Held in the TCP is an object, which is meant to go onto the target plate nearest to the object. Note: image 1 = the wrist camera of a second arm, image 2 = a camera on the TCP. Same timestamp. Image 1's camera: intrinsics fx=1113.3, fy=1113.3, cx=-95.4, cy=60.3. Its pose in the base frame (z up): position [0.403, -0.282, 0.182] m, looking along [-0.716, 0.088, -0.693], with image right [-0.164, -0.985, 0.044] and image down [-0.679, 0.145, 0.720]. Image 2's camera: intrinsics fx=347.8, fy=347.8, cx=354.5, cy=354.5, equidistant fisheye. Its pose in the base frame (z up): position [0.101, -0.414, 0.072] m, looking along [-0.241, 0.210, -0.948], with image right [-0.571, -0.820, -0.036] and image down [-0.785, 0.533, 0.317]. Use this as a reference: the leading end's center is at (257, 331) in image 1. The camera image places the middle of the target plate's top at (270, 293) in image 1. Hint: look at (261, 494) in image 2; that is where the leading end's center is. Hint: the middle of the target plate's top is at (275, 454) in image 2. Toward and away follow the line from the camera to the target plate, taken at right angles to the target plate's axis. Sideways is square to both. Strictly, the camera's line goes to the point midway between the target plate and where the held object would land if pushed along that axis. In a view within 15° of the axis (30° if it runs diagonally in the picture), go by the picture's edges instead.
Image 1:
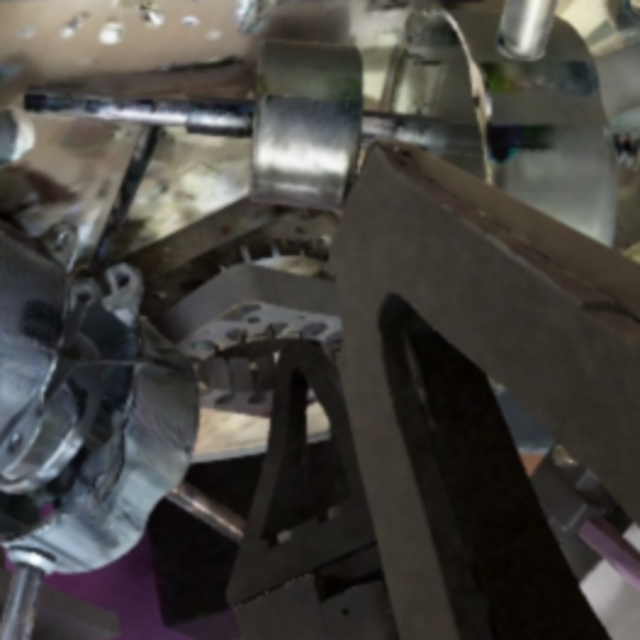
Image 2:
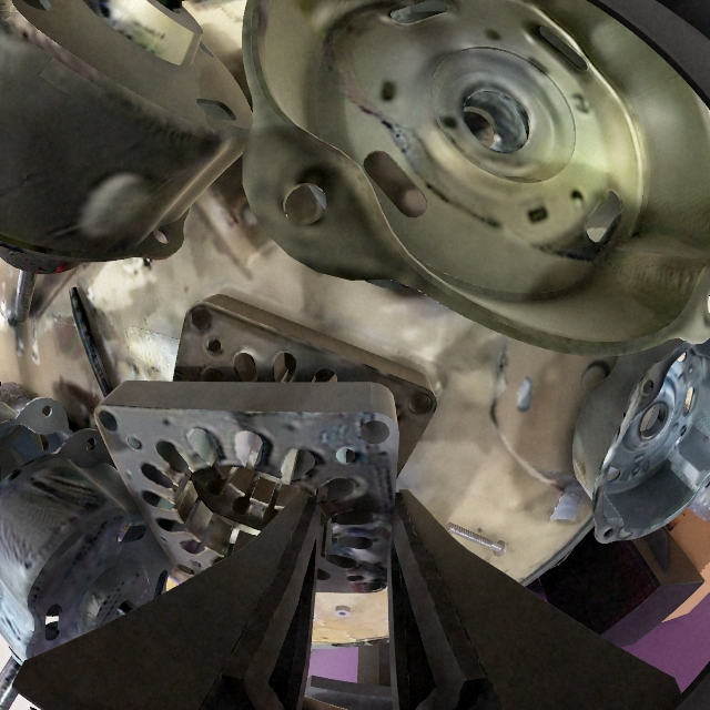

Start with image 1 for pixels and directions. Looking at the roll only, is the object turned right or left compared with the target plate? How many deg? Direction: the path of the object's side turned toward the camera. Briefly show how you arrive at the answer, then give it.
Across its leading end, its midline runs from (163, 312) to (345, 348)
Matched to the target plate, that would run from (198, 295) to (309, 363)
So it's rolled about 23° left
So: 23 deg left
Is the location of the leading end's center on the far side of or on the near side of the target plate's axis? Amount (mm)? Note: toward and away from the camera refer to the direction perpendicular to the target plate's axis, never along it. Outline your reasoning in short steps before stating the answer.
Image 1: leading end at (257, 331), target plate at (270, 293)
Image 2: leading end at (261, 494), target plate at (275, 454)
Let g be the gap along the axis, d the offset away from image 1's camera, and s the offset to the right in image 1
s ≈ -7.5 mm
In image 1 it looks 10.5 mm out along the axis: 0.87 g + 0.49 d + 0.01 s = 10.5
In image 2 it looks 0.5 mm across the axis (right is positive): 0.95 d + 0.32 s = 0.5
Solving: g = 10.4 mm, d = 3.1 mm
So: 3.1 mm to the far side
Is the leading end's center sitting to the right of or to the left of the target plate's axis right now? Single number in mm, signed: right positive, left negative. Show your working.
Leading end at (257, 331), target plate at (270, 293)
Gap along the axis ≈ 10.4 mm
Pushed straight on, it lands at (249, 303)
Its miss has a component of 23.4 px left
Scale that way ≈ 3.11 px/mm
Offset = 23.4 / 3.11 = 7.5 mm
So: -7.5
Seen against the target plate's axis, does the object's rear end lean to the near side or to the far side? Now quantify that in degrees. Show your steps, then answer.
Leading end at (257, 331)
10 mm back along its center line: (264, 360)
If it were straight, that would be at (265, 358)
The difference has a component of 1.3 px to the far side
At about 1.47 px/mm, that's 1.3 / 1.47 = 0.9 mm
Its rear end leans asin(0.9 / 10) = 5° that way, so its leading end points to the near side
So: 5 deg to the far side
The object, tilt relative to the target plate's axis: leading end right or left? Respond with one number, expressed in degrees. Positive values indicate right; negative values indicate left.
3
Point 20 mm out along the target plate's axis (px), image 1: (287, 348)
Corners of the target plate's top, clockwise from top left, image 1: (111, 296), (320, 196), (426, 291), (229, 372)
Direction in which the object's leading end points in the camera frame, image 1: [-0.02, -0.79, 0.62]
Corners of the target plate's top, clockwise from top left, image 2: (189, 293), (446, 394), (346, 559), (159, 487)
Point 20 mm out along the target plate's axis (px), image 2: (258, 497)
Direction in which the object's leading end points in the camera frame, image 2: [0.01, -0.41, 0.91]
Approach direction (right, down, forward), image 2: [0.04, -0.32, 0.95]
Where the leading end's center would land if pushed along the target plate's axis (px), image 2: (269, 473)
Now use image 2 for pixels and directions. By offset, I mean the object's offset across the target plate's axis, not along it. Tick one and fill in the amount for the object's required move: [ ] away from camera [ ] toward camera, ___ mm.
Toward camera, 8.1 mm
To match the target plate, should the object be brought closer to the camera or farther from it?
Closer
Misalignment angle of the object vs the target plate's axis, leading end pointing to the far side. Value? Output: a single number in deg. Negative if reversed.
-5
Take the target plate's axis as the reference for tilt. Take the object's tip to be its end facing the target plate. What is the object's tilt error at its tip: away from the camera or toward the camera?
The tip is off by 5° toward the camera.
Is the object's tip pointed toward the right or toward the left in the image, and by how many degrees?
Toward the left, 4°
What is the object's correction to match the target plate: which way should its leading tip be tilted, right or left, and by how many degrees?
Right, 4 degrees
